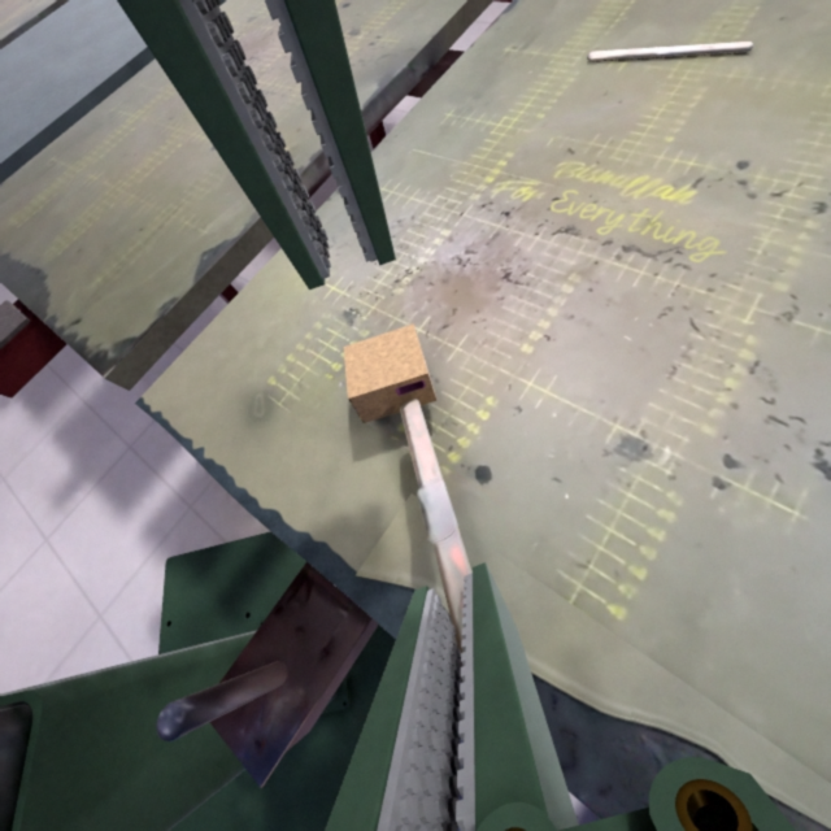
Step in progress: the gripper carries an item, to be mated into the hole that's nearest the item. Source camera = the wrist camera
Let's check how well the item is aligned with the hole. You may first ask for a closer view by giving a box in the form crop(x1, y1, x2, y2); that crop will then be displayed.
crop(350, 340, 480, 470)
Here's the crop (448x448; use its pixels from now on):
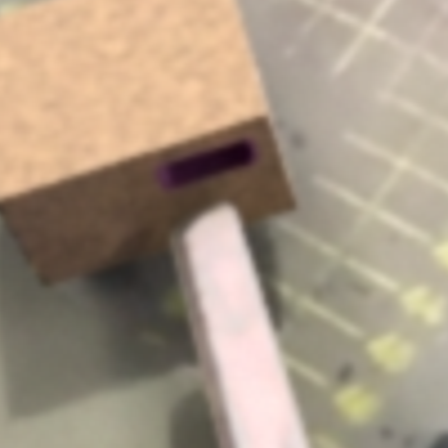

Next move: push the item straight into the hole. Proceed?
No. Swing the item's back end 6.2° to the far side, pivoting on its leading end. Roll it 14.3° clockwise, as seen from its back end. Shift the item 3 mm right and 5 mm to the near side. Then guide it straight in.
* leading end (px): [199, 214]
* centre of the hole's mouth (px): [207, 164]
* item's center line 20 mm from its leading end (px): [225, 305]
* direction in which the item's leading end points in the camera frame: [-0.19, -0.67, 0.72]
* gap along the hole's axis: 5 mm
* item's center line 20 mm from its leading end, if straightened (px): [223, 316]
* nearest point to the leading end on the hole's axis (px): [213, 189]
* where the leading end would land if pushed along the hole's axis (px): [194, 189]
